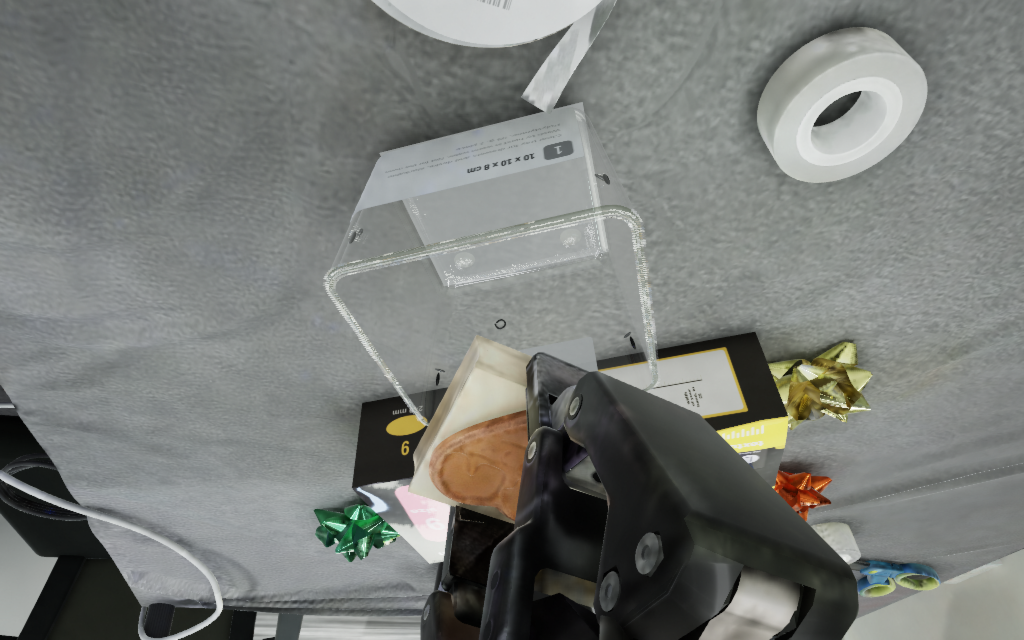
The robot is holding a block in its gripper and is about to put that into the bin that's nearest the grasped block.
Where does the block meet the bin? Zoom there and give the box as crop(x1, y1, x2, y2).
crop(190, 20, 730, 560)
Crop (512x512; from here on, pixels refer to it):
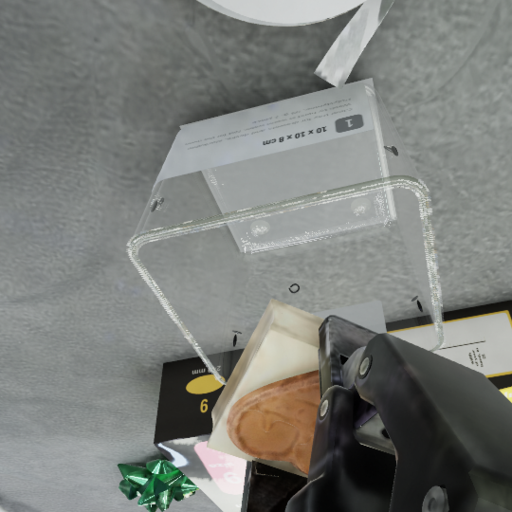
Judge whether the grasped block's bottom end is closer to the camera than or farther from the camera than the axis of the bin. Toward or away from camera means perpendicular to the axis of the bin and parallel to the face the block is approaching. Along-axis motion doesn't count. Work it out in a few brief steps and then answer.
Leading end at [308, 382], bin at [304, 305]
Gap along the axis ≈ 32.7 mm
Pushed straight in, it lands at [303, 307]
Its miss has a component of 1.9 px farther from the camera
Scale that way ≈ 1.65 px/mm
Offset = 1.9 / 1.65 = 1.2 mm
=> farther
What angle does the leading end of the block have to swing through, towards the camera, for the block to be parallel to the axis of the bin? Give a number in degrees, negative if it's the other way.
20
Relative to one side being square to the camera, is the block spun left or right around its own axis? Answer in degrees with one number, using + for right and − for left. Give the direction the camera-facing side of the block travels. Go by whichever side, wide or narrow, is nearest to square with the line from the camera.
29
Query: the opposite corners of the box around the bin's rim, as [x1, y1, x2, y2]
[129, 181, 439, 388]
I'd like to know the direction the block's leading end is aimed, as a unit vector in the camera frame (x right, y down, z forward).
[-0.04, -0.49, 0.87]
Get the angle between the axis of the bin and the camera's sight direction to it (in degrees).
52 deg
